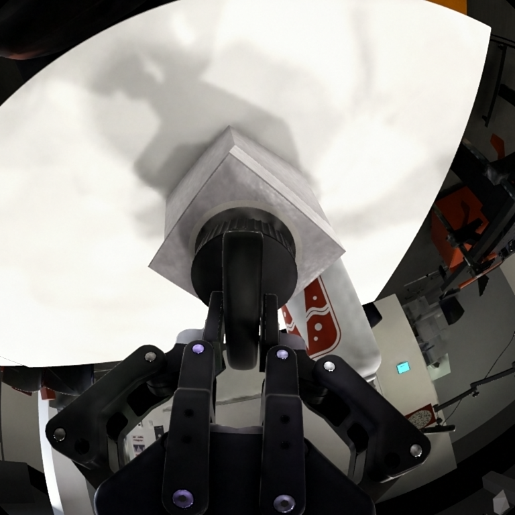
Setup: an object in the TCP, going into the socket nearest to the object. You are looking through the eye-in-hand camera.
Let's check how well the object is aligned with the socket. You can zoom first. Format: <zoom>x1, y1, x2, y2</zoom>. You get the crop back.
<zoom>130, 200, 330, 400</zoom>
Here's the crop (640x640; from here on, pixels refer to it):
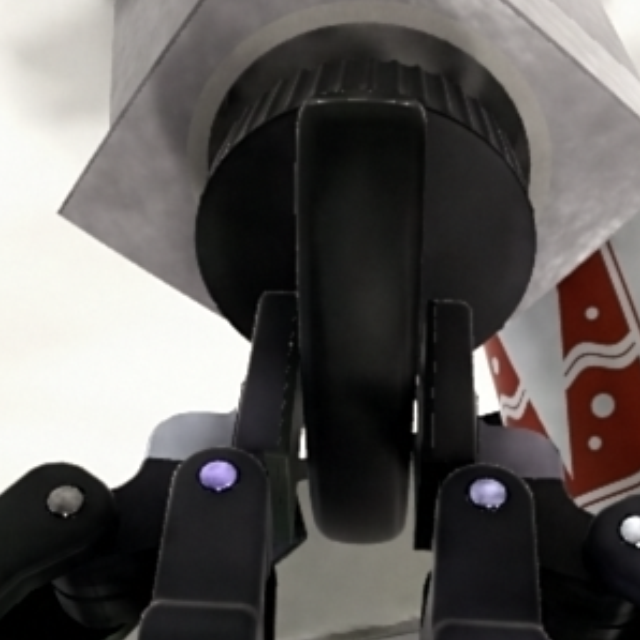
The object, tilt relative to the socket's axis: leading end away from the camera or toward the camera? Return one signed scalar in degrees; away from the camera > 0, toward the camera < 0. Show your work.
If it were straight, the object would be seen about 33° from end-on
It's seen about 30° from end-on
Its back end leans 33 - 30 = 3° toward the camera, so its leading end points away from the camera
=> 3
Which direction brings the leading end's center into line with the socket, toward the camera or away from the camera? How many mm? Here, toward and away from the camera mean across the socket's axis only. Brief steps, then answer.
Leading end at (367, 201), socket at (367, 176)
Gap along the axis ≈ 2.5 mm
Pushed straight in, it lands at (367, 195)
Its miss has a component of 18.9 px away from the camera
Scale that way ≈ 3.8 px/mm
Offset = 18.9 / 3.8 = 5.0 mm
=> Toward, 5.0 mm
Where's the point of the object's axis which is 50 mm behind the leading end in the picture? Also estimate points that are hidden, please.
(360, 349)
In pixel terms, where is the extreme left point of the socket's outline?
(207, 163)
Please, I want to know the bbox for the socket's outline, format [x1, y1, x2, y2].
[207, 23, 530, 300]
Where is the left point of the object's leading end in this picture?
(215, 190)
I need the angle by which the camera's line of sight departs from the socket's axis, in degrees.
31°
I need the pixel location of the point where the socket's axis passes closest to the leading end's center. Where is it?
(367, 182)
